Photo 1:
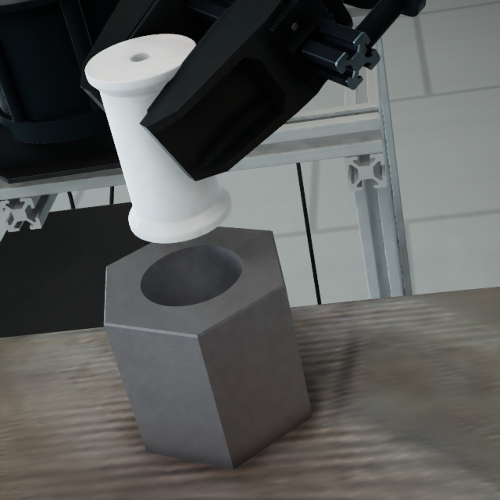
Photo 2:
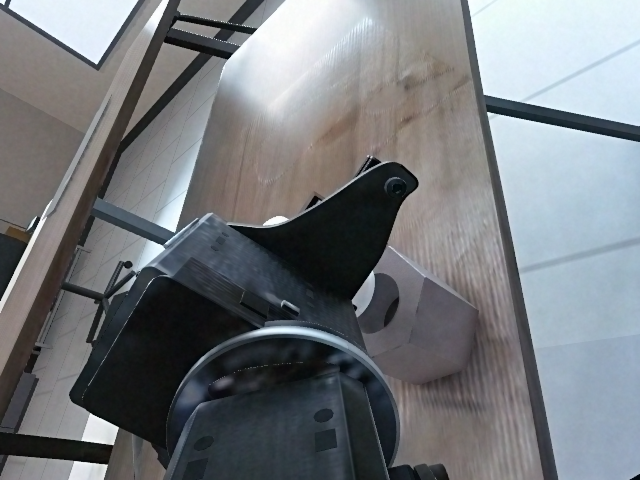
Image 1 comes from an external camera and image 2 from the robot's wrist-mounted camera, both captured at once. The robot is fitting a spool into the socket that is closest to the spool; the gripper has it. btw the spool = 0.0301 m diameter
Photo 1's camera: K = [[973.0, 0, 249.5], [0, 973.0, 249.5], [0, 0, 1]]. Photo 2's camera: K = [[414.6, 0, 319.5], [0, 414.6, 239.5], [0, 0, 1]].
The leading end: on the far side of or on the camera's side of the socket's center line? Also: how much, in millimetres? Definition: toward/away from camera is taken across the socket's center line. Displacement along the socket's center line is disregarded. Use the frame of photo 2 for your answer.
2 mm to the camera's side
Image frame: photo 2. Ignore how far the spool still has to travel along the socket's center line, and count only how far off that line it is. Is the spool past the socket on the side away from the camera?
No
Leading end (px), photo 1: (181, 214)
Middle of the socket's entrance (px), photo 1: (191, 274)
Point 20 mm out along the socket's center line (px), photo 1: (176, 218)
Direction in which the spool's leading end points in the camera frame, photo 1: [0.18, 0.82, 0.55]
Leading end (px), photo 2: (349, 290)
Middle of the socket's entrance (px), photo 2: (373, 302)
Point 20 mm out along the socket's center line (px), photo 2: (346, 289)
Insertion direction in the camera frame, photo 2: [0.70, 0.40, 0.59]
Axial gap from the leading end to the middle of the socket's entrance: 20 mm
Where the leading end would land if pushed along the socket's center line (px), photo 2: (376, 303)
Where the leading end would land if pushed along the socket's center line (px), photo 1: (195, 270)
